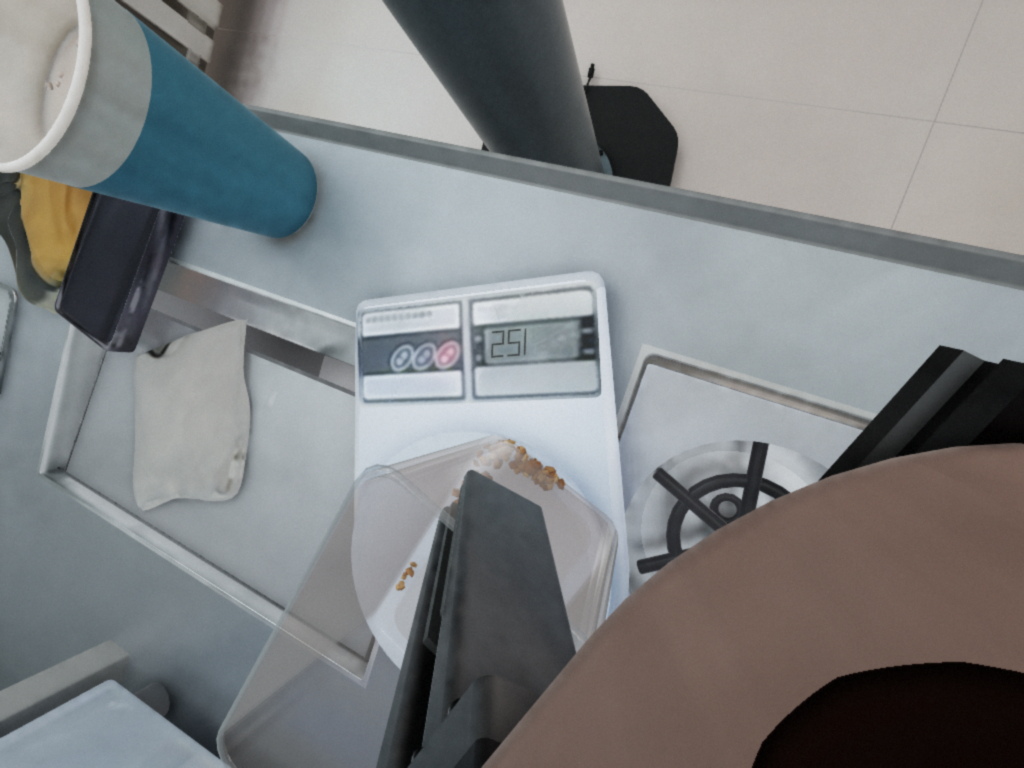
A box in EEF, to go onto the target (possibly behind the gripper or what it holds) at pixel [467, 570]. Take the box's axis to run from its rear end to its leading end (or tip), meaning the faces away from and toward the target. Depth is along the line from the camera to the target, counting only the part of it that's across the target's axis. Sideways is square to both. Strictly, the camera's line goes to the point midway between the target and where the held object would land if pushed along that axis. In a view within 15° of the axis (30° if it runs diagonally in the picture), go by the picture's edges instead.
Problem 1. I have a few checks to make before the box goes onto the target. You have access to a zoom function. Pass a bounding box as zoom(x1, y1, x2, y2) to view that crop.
zoom(230, 168, 830, 768)
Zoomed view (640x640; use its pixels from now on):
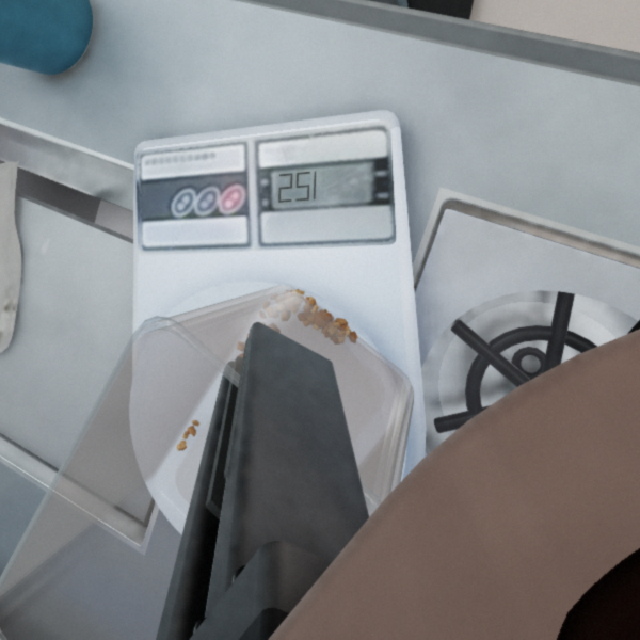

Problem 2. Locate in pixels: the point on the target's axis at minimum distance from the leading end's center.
(239, 443)

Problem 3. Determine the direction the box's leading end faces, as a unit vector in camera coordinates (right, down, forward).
[0.37, -0.09, 0.93]

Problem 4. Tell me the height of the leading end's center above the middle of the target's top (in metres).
0.0151 m

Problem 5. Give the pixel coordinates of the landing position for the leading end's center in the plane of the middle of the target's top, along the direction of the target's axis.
(282, 425)

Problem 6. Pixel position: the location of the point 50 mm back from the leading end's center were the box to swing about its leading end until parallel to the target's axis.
(215, 502)

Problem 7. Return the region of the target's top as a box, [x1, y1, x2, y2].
[128, 281, 404, 580]

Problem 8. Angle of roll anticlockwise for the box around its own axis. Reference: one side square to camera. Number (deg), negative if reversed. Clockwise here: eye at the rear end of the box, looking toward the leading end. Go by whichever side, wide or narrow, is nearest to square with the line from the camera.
+4

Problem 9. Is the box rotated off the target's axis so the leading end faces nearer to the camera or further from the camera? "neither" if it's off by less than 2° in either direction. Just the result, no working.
Nearer

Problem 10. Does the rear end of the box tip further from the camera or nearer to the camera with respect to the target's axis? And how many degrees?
Further, 6°

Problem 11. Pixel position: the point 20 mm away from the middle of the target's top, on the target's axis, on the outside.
(234, 448)

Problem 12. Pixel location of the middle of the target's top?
(253, 429)

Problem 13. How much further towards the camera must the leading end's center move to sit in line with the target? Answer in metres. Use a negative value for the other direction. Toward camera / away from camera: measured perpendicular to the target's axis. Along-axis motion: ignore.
-0.0129

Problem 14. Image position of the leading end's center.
(270, 438)

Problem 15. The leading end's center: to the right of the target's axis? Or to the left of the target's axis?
Right

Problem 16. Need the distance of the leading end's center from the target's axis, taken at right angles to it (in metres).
0.0154 m
